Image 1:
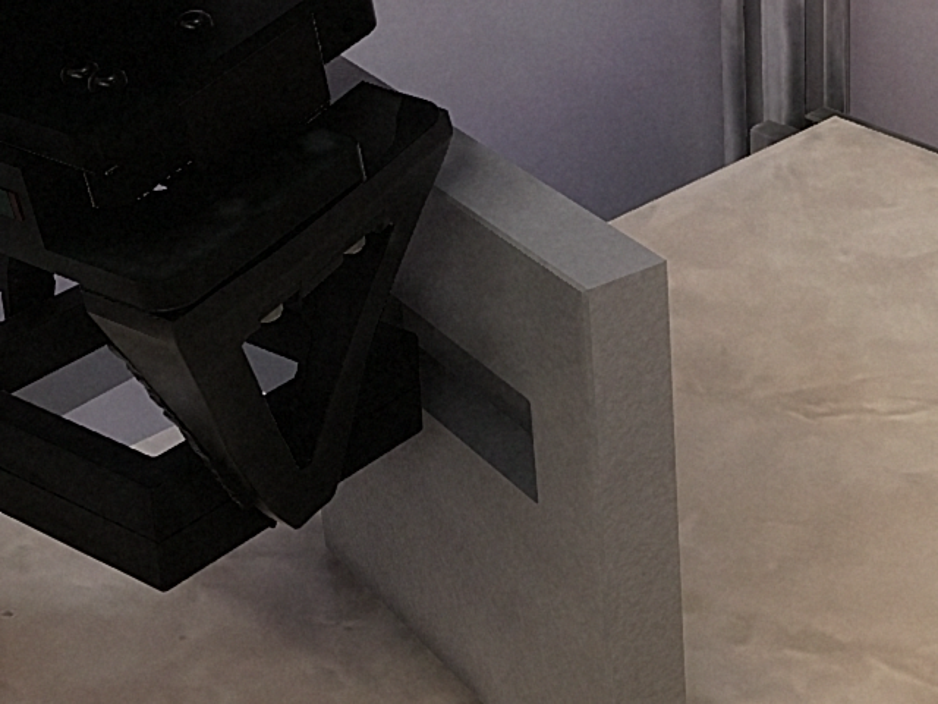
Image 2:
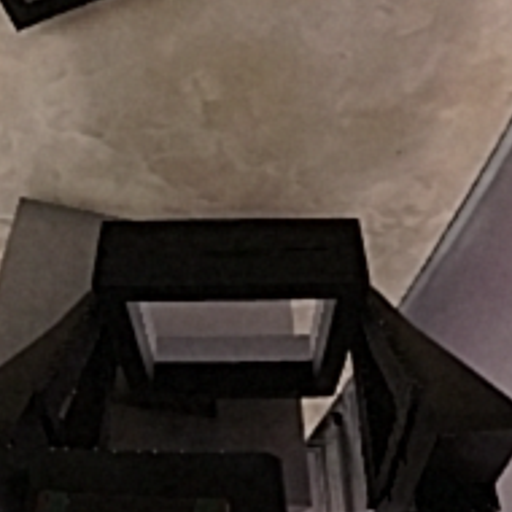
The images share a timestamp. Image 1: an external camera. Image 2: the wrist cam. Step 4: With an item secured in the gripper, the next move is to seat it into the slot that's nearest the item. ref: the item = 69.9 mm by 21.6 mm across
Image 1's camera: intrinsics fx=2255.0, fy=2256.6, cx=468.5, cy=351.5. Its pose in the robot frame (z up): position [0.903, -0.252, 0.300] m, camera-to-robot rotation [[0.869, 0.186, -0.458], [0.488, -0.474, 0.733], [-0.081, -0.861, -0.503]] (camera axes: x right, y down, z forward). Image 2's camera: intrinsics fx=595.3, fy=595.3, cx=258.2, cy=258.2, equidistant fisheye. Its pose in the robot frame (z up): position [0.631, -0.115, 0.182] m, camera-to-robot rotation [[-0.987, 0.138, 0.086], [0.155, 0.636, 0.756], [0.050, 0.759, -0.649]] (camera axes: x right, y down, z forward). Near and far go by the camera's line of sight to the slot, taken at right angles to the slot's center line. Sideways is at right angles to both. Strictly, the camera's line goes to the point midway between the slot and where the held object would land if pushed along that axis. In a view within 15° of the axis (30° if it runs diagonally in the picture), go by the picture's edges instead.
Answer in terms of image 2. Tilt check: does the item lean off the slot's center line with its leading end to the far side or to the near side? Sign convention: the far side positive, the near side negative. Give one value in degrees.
11
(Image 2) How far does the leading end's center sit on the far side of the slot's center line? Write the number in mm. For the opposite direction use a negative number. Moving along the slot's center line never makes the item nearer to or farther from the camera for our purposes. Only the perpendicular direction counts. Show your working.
Image 2: leading end at (233, 372), slot at (132, 378)
Image 1: leading end at (290, 332), slot at (436, 375)
Let g be the gap along the axis, d the offset away from image 2's camera, and s the offset to the right in image 2
s ≈ 30.3 mm
In image 2 it looks 15.2 mm out along the axis: 0.5 g + 0.86 d - 0.12 s = 15.2
In image 1 it looks 24.5 mm out along the axis: 0.92 g + 0.33 d + 0.21 s = 24.5
Solving: g = 15.0 mm, d = 13.2 mm
Final answer: 13.2
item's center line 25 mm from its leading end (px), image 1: (202, 381)
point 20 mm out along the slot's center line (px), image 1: (345, 409)
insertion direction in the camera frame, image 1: [0.86, -0.32, 0.41]
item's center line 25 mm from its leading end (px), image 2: (232, 337)
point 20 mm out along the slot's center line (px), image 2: (144, 350)
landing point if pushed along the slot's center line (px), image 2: (220, 391)
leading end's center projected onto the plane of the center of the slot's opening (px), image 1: (355, 309)
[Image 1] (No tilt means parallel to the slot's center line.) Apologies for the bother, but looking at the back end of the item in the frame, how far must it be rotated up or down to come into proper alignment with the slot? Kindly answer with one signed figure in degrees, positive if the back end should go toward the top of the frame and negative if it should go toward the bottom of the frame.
+8°
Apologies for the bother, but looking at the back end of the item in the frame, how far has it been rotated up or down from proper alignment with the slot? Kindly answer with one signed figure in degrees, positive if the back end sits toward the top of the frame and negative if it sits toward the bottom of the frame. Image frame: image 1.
-8°
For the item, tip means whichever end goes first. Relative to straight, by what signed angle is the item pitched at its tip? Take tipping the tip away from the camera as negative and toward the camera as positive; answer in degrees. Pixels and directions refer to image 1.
-19°
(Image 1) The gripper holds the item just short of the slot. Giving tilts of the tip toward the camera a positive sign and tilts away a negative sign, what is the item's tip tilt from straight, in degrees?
-19°
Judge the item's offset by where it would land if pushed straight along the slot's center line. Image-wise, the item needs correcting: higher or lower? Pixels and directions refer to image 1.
Lower
